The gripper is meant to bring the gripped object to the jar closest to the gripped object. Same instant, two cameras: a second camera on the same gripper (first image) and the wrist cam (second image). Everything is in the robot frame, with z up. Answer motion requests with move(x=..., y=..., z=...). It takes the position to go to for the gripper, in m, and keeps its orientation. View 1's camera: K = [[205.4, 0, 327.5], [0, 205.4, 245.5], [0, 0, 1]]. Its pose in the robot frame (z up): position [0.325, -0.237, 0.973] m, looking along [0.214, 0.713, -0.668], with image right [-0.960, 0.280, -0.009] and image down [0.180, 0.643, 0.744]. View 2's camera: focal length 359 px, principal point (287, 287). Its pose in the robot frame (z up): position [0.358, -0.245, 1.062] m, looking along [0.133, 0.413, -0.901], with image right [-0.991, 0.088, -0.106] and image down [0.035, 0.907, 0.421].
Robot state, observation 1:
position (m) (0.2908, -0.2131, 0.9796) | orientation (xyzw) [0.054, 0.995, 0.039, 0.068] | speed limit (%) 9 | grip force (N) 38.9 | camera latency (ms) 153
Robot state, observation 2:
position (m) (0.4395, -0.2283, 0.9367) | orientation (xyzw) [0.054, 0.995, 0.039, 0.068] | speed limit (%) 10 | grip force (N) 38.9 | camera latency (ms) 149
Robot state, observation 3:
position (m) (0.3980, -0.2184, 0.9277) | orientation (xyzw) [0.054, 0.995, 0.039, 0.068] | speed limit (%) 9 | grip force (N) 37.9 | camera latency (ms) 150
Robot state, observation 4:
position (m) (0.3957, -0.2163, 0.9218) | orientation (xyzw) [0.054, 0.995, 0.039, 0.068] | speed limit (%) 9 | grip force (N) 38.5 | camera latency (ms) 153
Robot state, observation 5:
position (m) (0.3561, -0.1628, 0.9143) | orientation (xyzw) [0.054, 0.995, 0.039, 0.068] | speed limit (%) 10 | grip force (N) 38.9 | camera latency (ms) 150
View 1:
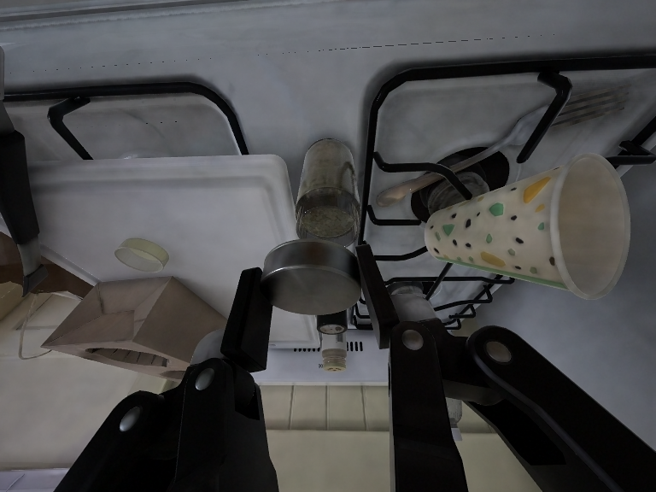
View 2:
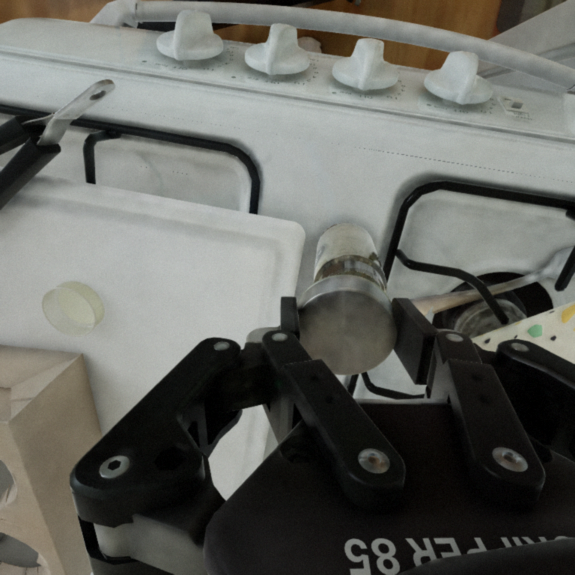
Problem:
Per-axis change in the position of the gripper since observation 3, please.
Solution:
(-0.0419, 0.0556, -0.0134)
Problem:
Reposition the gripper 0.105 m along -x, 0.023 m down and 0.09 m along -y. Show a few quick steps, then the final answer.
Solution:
Now at (0.3561, -0.1628, 0.9143)
Move by (-0.1050, -0.0900, -0.0230)
x: 0.3561 - 0.1050 = 0.2511
y: -0.1628 - 0.0900 = -0.2528
z: 0.9143 - 0.0230 = 0.8913
Answer: move(x=0.2511, y=-0.2528, z=0.8913)
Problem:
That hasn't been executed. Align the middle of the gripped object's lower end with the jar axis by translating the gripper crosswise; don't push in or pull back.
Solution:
move(x=0.3510, y=-0.1556, z=0.9143)
